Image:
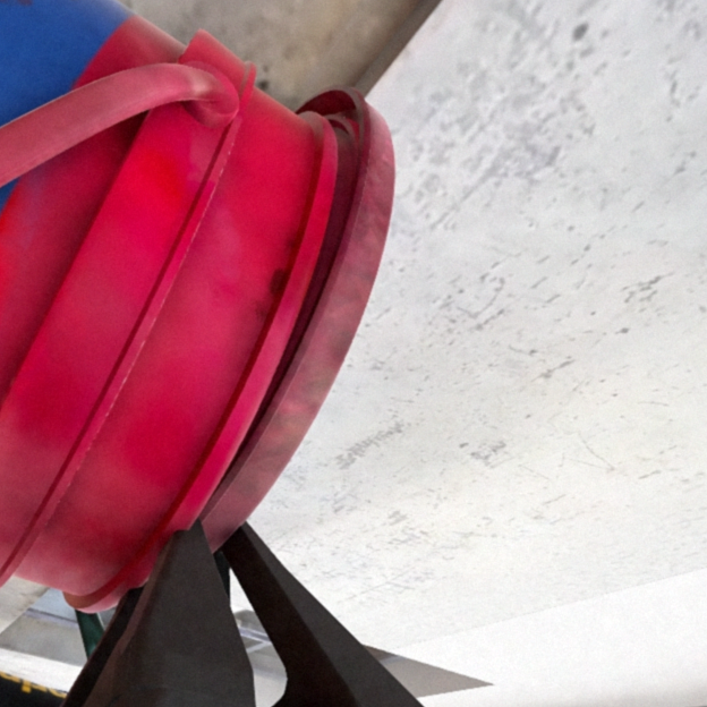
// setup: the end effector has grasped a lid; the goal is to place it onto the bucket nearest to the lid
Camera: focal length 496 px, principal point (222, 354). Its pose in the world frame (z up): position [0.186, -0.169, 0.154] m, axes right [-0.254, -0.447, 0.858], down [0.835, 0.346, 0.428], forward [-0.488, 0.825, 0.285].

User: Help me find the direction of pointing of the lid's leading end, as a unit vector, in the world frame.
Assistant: [0.02, 0.00, -1.00]
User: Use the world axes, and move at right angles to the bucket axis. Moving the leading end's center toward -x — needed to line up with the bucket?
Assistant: no
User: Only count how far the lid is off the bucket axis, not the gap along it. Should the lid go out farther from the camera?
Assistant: No
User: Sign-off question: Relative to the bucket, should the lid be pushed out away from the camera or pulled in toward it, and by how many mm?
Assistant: In toward the camera, 12.6 mm
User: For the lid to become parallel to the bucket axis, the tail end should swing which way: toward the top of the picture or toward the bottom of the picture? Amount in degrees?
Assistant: down, 1 deg
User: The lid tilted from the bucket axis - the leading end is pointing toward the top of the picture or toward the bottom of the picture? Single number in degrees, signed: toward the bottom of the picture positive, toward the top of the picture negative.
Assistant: 1
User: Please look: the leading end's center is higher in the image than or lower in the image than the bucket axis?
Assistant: higher
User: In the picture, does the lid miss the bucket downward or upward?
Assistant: It misses upward in the picture.
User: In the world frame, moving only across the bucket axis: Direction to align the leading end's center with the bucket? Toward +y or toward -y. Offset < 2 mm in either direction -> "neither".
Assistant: -y
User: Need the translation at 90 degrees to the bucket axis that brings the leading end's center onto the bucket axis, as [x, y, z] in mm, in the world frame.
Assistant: [19.7, -2.9, 0.0]
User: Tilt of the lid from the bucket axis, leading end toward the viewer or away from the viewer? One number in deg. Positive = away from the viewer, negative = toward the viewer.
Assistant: -1
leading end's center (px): (199, 320)
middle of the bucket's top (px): (182, 352)
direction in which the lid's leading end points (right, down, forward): [-0.86, -0.41, -0.30]
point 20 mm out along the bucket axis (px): (223, 372)
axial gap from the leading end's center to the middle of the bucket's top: 3.5 mm
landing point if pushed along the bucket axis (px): (192, 317)
